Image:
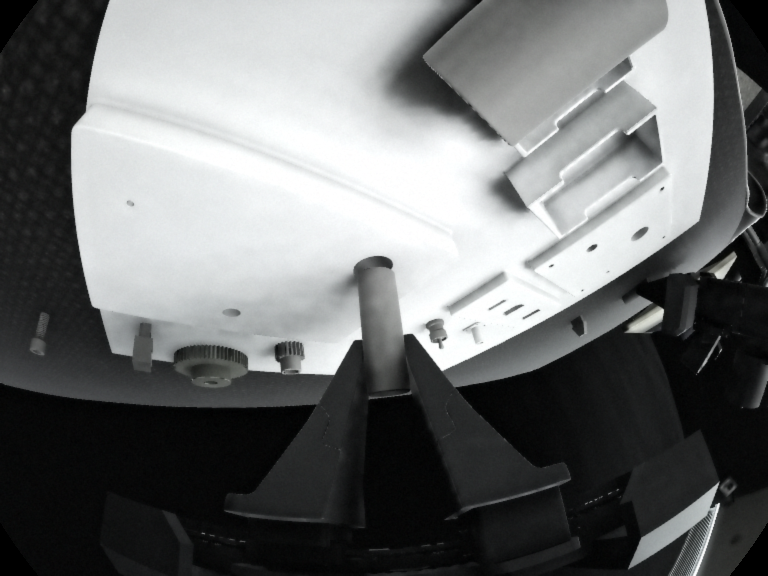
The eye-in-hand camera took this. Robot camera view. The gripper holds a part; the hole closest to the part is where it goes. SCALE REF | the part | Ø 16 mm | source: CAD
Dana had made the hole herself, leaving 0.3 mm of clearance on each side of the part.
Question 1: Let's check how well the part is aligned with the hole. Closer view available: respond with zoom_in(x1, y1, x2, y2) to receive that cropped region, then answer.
zoom_in(270, 220, 460, 410)
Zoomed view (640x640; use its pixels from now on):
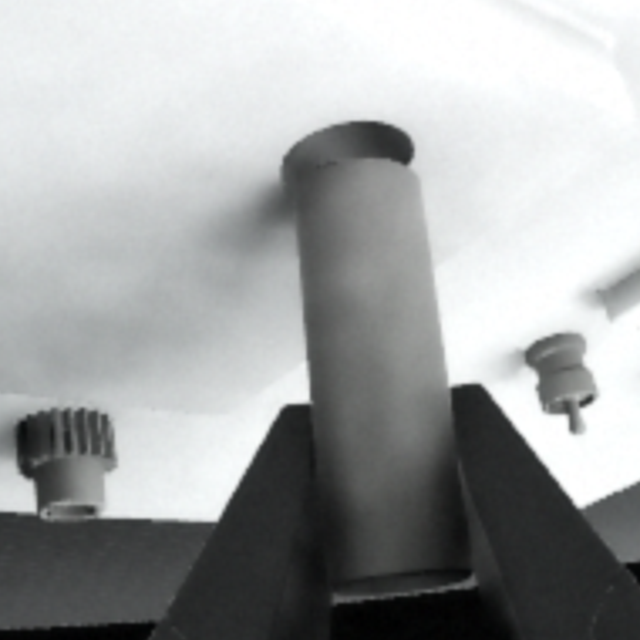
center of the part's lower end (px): (357,187)
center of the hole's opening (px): (347,162)
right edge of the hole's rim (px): (413,147)
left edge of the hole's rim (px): (281,176)
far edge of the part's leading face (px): (363,216)
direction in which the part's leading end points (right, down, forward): [-0.11, -0.89, 0.44]
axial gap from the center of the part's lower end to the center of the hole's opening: 2.9 mm
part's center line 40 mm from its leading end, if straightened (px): (425,494)
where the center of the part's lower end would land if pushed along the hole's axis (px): (352,168)

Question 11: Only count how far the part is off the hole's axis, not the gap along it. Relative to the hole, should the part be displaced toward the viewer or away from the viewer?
Toward the viewer

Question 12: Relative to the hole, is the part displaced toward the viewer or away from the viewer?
Away from the viewer
